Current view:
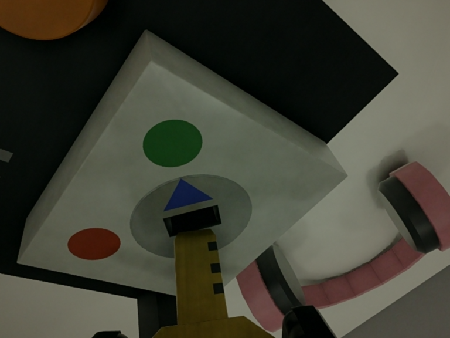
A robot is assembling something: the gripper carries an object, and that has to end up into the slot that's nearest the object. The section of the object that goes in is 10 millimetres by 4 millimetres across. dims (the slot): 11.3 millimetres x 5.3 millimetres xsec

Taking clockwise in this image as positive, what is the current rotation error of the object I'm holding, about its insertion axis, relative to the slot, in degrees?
+6°
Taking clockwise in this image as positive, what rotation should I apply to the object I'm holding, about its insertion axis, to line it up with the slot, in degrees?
-6°
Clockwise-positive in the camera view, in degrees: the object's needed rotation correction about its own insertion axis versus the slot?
-6°
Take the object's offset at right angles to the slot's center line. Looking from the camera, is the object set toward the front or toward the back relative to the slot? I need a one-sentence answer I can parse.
It is set toward the back.
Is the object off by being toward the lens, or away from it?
Away from the lens, 2.6 mm.
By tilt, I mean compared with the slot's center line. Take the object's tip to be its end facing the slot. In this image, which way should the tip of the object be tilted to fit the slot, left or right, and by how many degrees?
Left, 5 degrees
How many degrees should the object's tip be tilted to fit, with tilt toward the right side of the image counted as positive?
-5°
